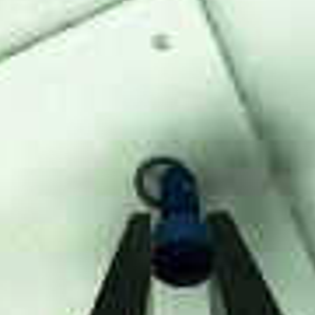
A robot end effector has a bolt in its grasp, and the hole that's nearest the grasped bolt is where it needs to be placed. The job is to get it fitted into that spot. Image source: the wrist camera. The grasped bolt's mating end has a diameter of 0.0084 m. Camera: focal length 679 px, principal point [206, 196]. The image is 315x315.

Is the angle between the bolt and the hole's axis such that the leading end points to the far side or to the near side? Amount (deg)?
13° to the near side
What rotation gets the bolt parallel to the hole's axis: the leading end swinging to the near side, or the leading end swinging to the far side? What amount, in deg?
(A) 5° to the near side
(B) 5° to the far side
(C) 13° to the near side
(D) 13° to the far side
D
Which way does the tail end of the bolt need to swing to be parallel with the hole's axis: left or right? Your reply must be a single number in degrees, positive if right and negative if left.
-5
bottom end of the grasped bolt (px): [177, 181]
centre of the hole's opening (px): [162, 183]
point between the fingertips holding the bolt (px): [174, 224]
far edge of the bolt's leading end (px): [174, 196]
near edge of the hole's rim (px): [165, 164]
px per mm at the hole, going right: 4.4
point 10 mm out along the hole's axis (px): [160, 198]
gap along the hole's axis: 2.0 mm
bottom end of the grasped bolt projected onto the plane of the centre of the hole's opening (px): [177, 178]
